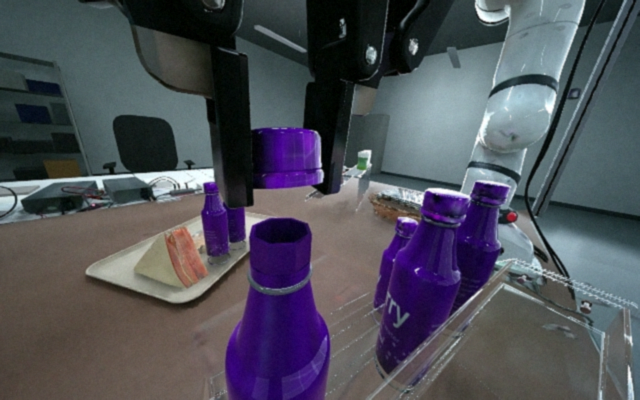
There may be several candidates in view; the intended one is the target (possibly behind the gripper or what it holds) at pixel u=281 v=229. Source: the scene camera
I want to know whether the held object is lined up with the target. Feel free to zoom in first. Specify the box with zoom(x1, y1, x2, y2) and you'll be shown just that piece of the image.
zoom(180, 120, 380, 320)
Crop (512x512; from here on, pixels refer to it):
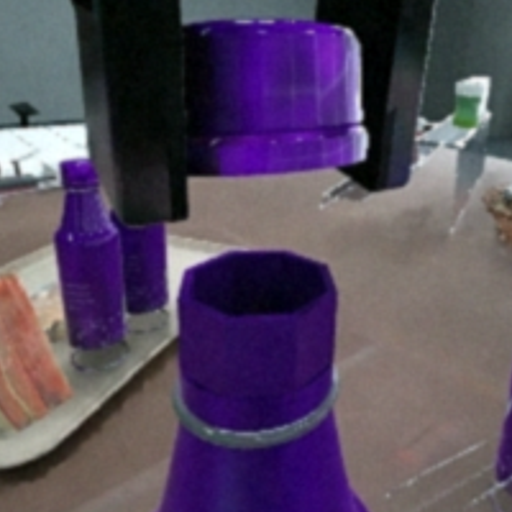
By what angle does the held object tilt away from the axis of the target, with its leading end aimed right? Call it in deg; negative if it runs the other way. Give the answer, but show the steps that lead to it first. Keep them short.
Leading end at (265, 160)
10 mm back along its center line: (259, 89)
If it were straight, that would be at (266, 89)
The difference has a component of 6.6 px left
At about 7.37 px/mm, that's 6.6 / 7.37 = 0.9 mm
Its top leans asin(0.9 / 10) = 5° that way, so its leading end points right
So: 5
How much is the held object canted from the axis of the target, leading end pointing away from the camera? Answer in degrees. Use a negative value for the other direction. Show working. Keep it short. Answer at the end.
If it were straight, the held object would be seen about 76° from end-on
It's seen about 84° from end-on
Its top leans 84 - 76 = 8° away from the camera, so its leading end points towards the camera
So: -8
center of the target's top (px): (259, 280)
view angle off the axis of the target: 63 degrees
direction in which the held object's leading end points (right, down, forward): [0.04, 0.98, 0.21]
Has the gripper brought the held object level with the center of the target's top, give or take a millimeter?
no
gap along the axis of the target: 18.1 mm
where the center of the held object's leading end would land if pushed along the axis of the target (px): (264, 274)
